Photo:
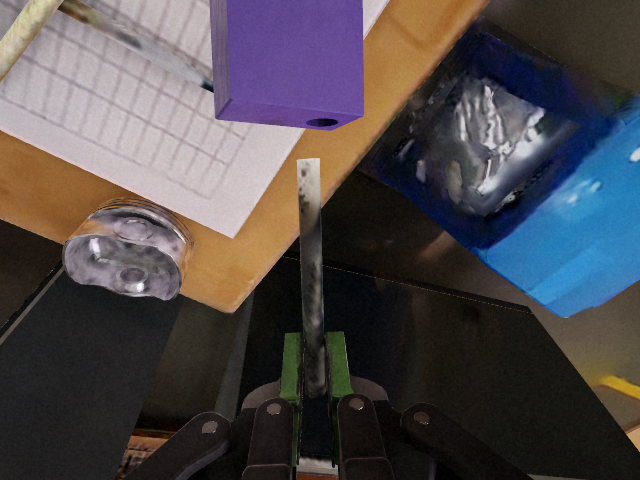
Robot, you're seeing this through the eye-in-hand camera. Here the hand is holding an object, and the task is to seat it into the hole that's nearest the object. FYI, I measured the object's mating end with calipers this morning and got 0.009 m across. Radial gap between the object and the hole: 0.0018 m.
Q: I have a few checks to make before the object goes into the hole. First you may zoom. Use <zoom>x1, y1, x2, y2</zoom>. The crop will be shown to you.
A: <zoom>200, 70, 370, 240</zoom>
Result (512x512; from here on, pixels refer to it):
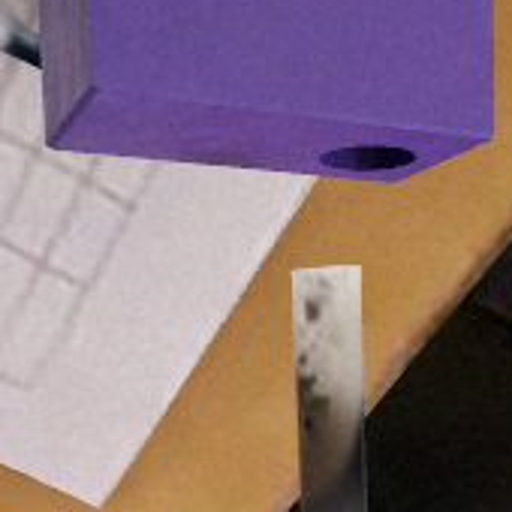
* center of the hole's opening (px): x=367, y=158
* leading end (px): x=325, y=267
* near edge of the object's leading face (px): x=324, y=265
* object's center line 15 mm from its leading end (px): x=329, y=383
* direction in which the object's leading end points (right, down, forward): [-0.03, -0.98, -0.17]
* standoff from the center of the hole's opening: 1.4 cm
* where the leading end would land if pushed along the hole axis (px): x=322, y=155
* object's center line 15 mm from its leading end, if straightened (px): x=328, y=383
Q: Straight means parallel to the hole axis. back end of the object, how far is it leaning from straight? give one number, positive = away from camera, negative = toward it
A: +5°
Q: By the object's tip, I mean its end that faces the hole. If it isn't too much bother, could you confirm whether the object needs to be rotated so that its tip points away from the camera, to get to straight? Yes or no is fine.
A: Yes
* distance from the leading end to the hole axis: 0.6 cm
